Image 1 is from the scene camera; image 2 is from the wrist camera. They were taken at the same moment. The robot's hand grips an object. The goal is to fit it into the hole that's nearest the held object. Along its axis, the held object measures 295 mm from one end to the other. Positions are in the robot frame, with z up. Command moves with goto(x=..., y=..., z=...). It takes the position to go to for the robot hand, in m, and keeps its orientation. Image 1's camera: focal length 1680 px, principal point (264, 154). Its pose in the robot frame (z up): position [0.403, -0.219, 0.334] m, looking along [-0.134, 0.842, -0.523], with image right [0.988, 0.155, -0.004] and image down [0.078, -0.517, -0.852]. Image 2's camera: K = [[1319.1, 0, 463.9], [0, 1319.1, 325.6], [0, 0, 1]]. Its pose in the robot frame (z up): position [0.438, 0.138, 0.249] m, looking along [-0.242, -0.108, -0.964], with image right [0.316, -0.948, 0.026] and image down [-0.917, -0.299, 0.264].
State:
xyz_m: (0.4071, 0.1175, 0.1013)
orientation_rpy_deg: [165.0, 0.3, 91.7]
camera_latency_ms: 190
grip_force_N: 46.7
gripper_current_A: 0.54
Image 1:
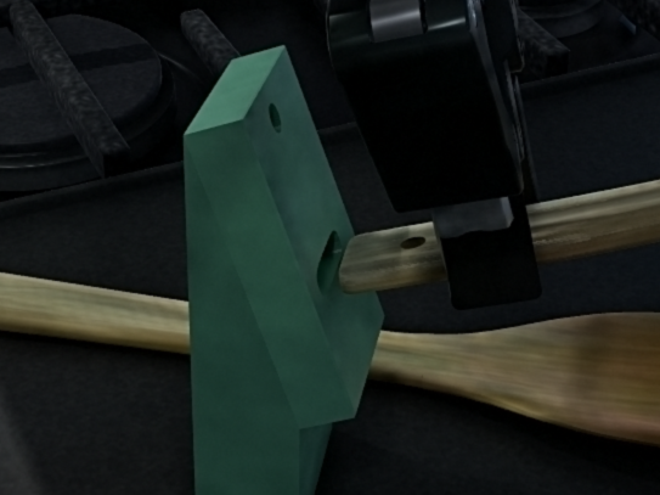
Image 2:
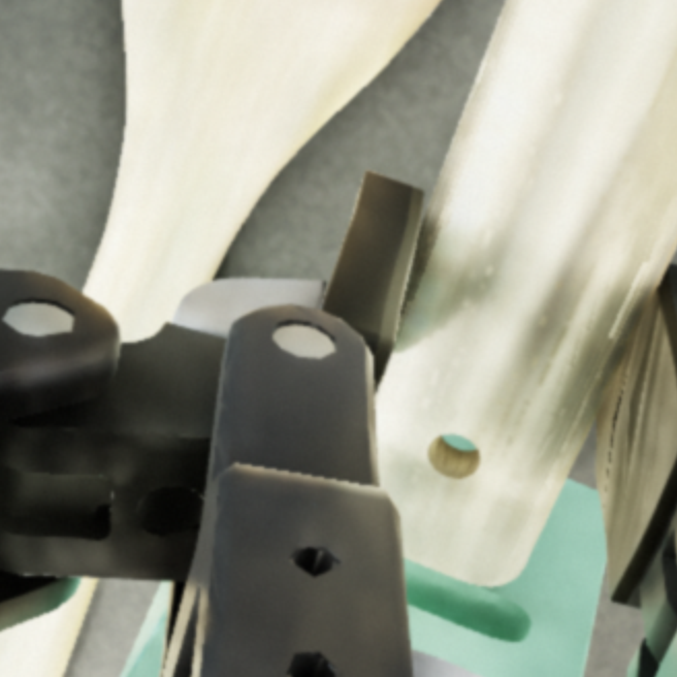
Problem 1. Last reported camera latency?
190 ms
